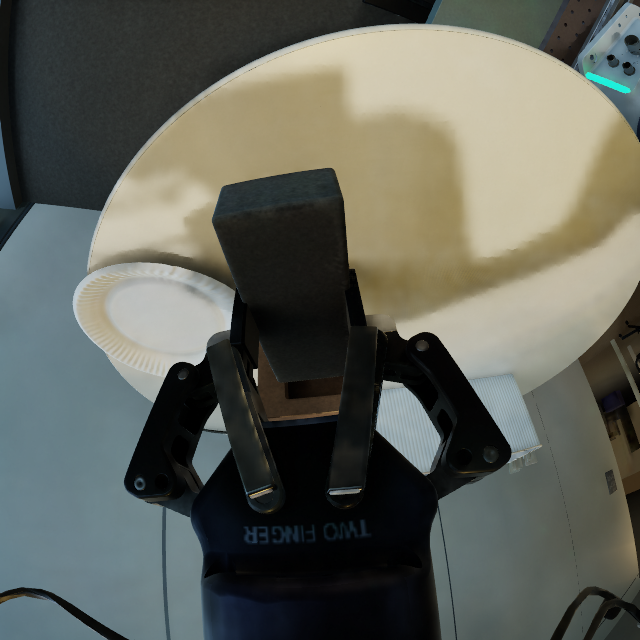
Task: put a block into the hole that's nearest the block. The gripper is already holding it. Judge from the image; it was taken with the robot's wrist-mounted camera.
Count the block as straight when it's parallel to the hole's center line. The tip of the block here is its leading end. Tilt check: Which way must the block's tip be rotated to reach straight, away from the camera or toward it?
The tip must be rotated 3° away from the camera.
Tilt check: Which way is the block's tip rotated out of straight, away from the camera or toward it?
The tip is rotated 3° toward the camera.
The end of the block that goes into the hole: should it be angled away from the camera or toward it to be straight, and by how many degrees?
Away from the camera, 3°
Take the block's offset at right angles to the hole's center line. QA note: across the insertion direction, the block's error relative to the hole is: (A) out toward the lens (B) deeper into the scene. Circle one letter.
A
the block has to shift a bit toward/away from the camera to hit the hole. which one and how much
away, 2.3 mm
